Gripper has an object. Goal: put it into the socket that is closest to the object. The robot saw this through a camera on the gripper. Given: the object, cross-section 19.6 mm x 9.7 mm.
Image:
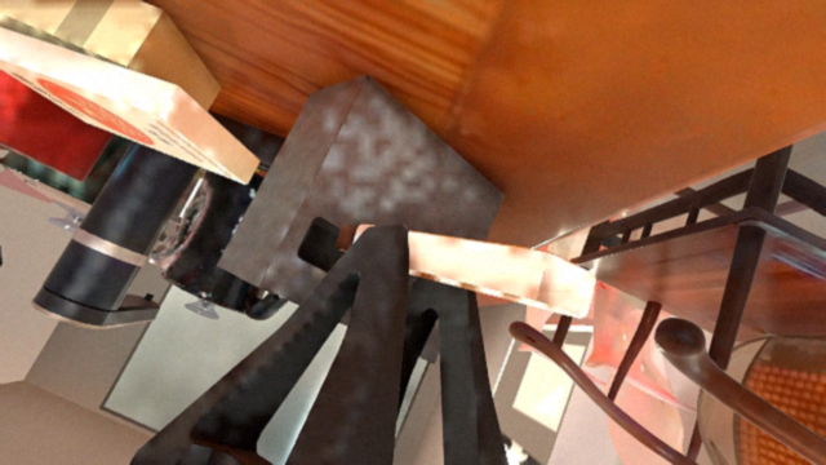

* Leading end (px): (361, 243)
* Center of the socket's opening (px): (336, 252)
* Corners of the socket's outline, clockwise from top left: (315, 214), (374, 248), (355, 287), (294, 256)
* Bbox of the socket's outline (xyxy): [294, 214, 374, 287]
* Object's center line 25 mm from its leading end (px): (412, 254)
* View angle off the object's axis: 33.6°
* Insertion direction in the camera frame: [-0.61, -0.09, 0.78]
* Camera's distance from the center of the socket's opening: 14.4 cm
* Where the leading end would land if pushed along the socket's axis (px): (354, 242)

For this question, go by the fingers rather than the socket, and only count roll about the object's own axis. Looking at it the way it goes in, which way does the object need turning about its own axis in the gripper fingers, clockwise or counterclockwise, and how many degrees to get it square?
11.2° clockwise

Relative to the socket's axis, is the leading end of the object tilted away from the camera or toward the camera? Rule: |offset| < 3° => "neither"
neither

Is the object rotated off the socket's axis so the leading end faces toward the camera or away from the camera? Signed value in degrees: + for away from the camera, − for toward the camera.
-1.3

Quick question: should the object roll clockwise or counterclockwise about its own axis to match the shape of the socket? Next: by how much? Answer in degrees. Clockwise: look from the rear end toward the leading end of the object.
10.0° clockwise

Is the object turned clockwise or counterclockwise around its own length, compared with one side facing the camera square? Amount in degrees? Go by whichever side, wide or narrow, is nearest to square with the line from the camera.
6.1° clockwise

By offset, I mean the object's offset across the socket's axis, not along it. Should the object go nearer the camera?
Yes

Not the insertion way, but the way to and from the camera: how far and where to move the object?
5.4 mm closer to the camera
